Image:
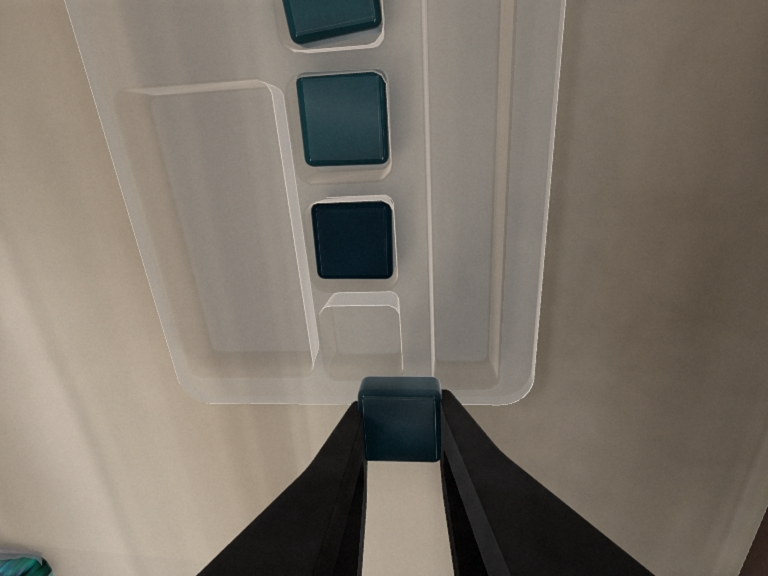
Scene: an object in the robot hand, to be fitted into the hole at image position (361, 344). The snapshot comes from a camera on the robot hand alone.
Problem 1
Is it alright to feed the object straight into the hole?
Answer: Not yet. Tilt the object's tail end 6° farther from the camera, pivoting on its leading end. Move the object 14 mm left and 12 mm closer to the camera. Then slide it straight in.
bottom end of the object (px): (401, 407)
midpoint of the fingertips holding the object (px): (401, 412)
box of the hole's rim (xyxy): [315, 305, 403, 380]
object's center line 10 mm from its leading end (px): (399, 430)
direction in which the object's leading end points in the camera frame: [0.09, -0.30, 0.95]
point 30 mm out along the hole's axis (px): (340, 418)
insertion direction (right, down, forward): [0.09, -0.39, 0.92]
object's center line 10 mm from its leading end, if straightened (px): (399, 434)
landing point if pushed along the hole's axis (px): (403, 388)
